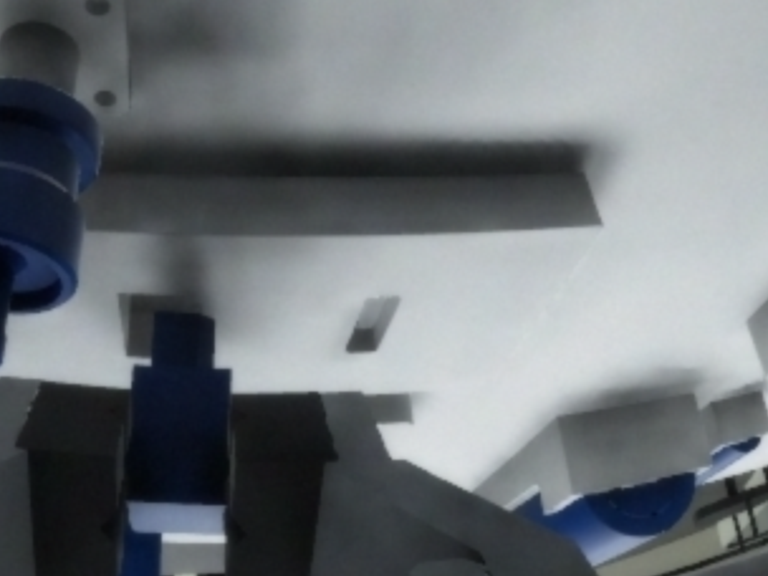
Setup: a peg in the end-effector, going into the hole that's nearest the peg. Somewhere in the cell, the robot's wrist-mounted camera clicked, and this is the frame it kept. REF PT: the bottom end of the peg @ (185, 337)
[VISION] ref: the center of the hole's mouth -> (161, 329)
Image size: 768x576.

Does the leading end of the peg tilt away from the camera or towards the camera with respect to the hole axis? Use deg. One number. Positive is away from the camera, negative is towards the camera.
-1.8

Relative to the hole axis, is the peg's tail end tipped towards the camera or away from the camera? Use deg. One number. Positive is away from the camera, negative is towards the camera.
1.8

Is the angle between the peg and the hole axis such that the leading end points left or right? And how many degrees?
0.8° right

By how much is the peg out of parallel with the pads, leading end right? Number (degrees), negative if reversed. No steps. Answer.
-0.1

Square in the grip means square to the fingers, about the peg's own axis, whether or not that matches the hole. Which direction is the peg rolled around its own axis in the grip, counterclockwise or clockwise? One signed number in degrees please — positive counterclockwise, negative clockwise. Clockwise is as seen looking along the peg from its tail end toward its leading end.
0.4

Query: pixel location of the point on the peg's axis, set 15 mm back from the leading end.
(180, 442)

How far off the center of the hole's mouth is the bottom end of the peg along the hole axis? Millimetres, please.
1.1 mm

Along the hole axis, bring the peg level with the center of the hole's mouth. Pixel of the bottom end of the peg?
(185, 330)
